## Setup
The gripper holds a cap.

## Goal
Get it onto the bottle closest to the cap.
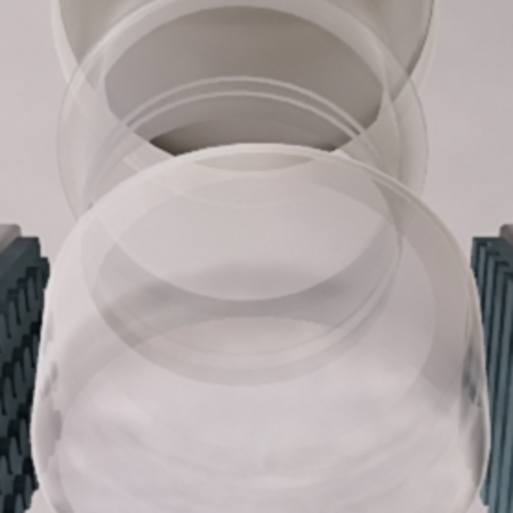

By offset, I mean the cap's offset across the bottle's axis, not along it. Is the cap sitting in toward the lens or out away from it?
out

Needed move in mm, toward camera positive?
3 mm

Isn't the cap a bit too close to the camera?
No

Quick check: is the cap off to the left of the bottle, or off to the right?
It's off to the right.

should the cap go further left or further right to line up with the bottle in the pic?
further left
